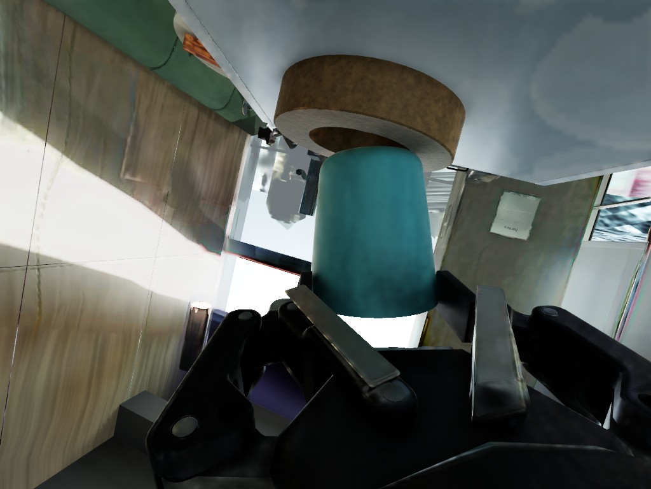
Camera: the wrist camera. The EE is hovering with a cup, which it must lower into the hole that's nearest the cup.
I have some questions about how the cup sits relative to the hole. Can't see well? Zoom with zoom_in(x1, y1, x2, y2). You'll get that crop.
zoom_in(220, 90, 530, 400)
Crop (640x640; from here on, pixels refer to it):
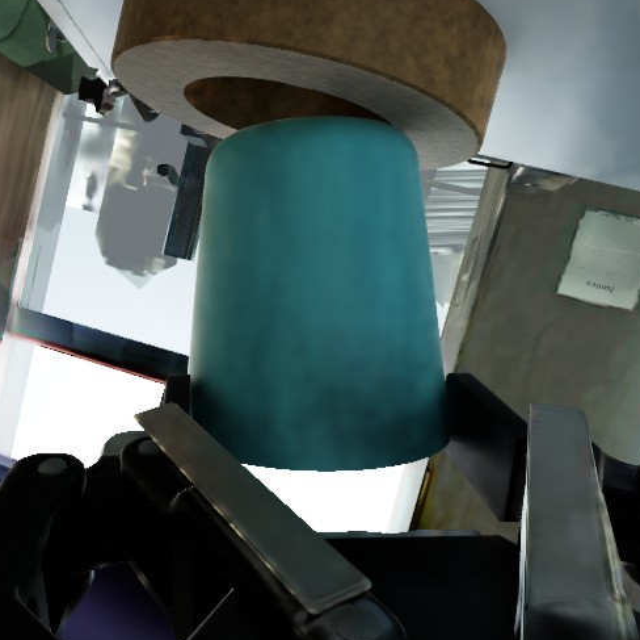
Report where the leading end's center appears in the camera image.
(308, 133)
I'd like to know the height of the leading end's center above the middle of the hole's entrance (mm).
6.6
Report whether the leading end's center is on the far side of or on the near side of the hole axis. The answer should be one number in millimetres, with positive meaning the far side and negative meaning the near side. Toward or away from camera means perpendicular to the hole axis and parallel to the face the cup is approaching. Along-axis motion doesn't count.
-15.8
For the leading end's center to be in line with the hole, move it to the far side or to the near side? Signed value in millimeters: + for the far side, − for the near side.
15.8
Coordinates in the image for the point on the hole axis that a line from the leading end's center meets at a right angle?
(284, 141)
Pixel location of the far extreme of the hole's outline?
(285, 144)
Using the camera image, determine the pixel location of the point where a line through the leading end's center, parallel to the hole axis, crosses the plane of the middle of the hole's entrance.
(314, 110)
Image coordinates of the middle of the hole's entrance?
(289, 120)
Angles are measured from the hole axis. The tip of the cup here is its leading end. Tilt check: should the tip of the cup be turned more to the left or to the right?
right
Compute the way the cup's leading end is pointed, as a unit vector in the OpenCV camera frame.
[-0.03, -1.00, -0.09]
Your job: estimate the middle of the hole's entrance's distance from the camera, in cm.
19.4 cm
